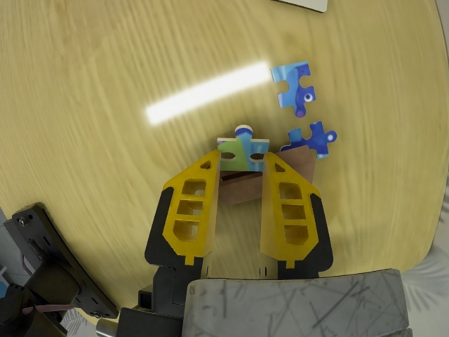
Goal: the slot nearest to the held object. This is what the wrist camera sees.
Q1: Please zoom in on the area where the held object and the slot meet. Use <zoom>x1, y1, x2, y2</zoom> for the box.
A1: <zoom>180, 100, 280, 200</zoom>
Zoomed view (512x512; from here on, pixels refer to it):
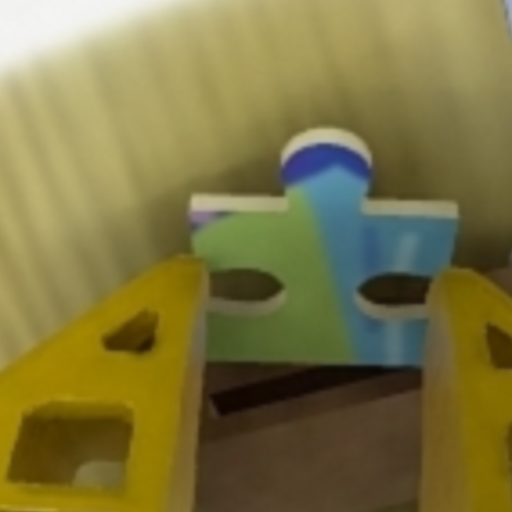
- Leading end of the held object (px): (317, 356)
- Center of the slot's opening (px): (320, 378)
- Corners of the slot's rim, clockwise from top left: (208, 394), (429, 338), (436, 361), (211, 418)
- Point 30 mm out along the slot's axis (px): (268, 233)
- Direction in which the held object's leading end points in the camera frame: [0.04, 0.54, 0.84]
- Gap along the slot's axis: 4.8 mm
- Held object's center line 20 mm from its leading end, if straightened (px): (283, 260)
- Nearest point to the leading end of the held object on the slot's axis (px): (313, 358)
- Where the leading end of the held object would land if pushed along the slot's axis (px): (324, 376)
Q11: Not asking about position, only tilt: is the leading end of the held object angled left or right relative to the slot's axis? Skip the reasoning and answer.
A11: Left
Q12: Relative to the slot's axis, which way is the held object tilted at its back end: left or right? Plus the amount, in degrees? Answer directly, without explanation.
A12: 12 degrees right
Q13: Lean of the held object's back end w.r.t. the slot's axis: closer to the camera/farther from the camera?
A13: Closer
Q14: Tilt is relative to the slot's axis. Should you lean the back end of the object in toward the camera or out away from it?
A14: away
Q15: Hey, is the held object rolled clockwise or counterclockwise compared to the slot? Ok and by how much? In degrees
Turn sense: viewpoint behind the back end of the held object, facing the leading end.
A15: 11 degrees clockwise
